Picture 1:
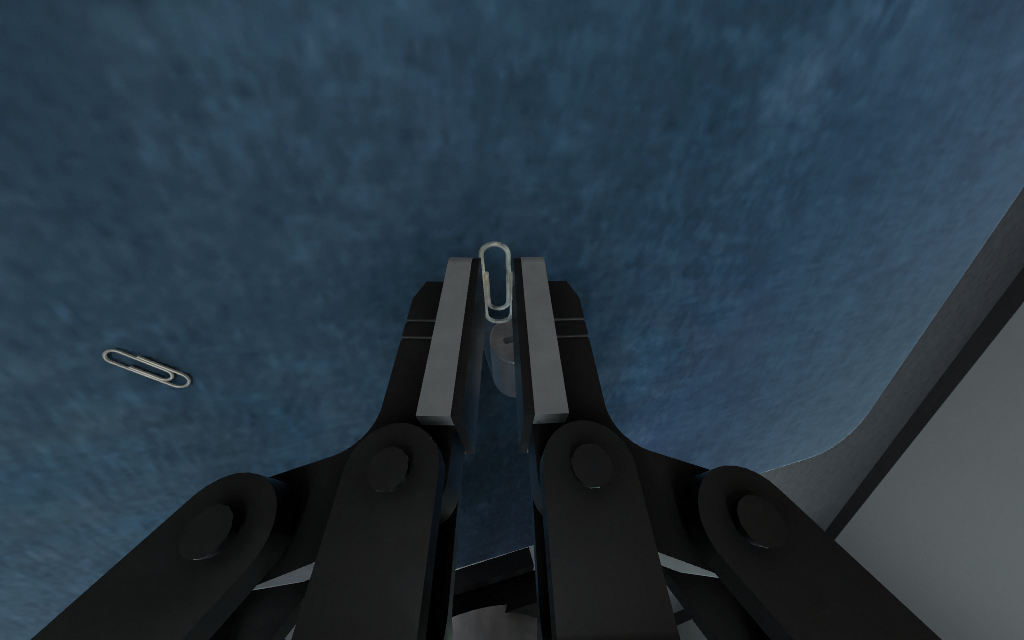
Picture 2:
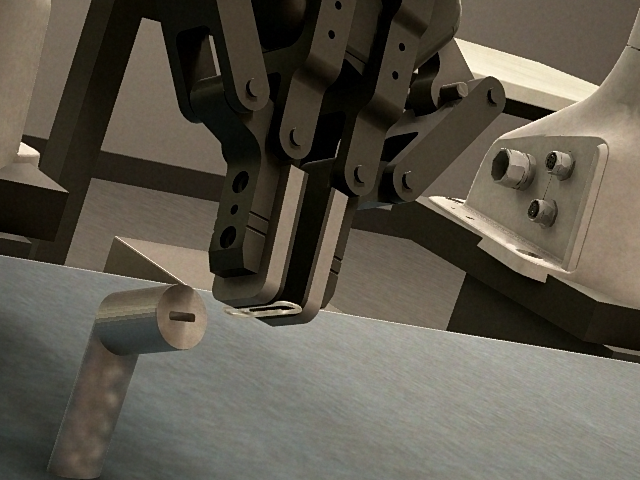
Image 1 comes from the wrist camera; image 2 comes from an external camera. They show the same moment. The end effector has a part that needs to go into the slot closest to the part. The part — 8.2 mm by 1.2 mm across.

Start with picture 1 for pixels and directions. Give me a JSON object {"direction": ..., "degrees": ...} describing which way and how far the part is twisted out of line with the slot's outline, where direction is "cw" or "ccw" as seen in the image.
{"direction": "cw", "degrees": 15}
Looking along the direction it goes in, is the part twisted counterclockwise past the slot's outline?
No.
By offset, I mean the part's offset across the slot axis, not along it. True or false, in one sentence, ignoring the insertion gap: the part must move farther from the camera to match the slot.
True, it must move farther from the camera.
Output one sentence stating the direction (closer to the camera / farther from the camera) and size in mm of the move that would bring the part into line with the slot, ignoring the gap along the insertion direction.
Move it 2 mm farther from the camera.
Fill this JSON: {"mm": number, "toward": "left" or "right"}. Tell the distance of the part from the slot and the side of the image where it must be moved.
{"mm": 6, "toward": "right"}
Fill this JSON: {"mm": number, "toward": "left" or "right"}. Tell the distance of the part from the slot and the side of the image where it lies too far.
{"mm": 6, "toward": "left"}
